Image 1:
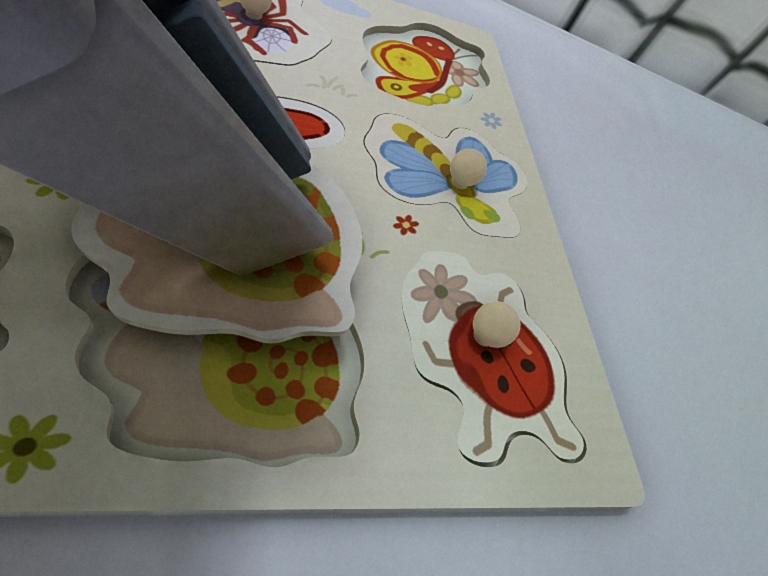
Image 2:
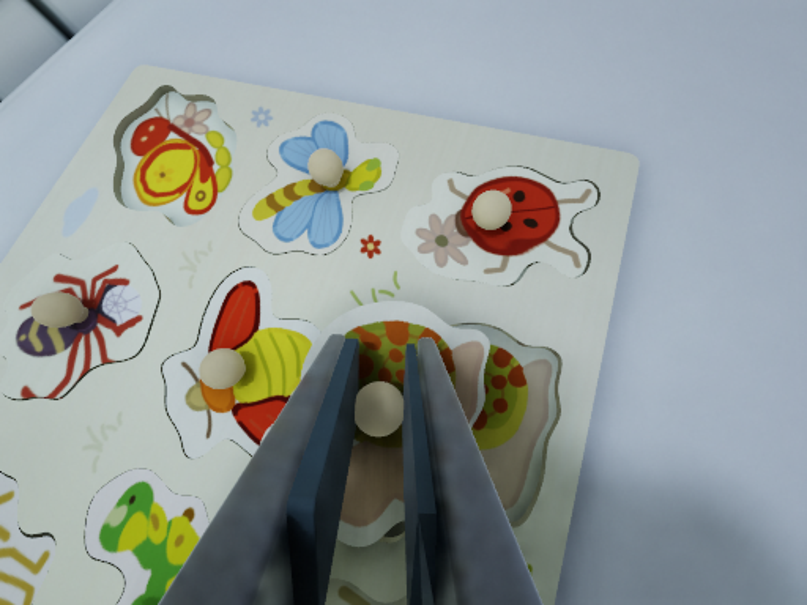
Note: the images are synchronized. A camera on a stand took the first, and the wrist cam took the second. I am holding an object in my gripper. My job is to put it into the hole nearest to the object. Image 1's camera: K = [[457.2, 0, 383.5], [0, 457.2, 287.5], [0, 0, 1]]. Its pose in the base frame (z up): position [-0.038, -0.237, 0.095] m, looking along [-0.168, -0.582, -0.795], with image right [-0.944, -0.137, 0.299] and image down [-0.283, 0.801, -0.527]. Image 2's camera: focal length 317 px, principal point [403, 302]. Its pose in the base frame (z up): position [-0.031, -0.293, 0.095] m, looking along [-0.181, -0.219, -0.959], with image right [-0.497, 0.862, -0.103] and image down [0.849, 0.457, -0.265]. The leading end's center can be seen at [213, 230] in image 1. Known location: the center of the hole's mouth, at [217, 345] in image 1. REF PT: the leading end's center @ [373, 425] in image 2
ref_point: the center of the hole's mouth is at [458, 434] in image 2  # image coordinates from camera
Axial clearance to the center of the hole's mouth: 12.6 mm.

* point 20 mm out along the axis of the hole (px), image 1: [218, 301]
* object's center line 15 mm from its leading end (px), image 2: [370, 441]
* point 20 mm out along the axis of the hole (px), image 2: [463, 446]
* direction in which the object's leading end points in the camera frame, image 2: [-0.05, 0.15, 0.99]
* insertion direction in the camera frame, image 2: [0.10, 0.26, 0.96]
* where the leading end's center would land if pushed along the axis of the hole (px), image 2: [381, 421]
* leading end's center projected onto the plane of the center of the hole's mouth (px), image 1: [213, 261]
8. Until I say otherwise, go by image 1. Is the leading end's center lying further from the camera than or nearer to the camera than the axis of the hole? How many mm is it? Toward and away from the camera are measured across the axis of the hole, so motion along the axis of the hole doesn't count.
further, 23 mm
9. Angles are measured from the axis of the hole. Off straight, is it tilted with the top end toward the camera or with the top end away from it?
Top toward
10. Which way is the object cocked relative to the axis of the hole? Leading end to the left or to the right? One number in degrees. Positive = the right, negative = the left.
4.7
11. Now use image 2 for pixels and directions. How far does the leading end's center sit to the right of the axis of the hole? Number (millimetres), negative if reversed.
-23
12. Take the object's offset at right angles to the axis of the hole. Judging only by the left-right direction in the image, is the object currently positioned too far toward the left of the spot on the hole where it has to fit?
Yes
